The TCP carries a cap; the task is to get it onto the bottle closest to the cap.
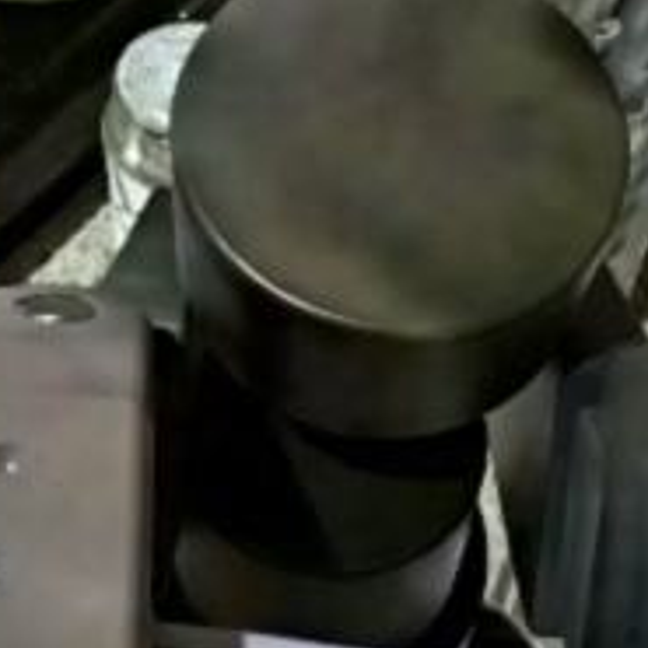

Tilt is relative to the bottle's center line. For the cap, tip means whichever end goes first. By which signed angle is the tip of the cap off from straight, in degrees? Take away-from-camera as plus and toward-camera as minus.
+11°

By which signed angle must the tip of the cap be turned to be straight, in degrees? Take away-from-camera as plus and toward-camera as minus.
-11°

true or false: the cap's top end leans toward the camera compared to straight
true

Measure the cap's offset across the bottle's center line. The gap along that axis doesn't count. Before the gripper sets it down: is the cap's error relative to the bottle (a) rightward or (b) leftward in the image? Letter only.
a

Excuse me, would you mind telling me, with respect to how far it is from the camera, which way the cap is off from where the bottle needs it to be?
Too far from the camera

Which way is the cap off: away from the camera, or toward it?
away

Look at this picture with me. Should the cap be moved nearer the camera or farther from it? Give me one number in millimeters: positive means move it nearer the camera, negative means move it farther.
+8.4 mm
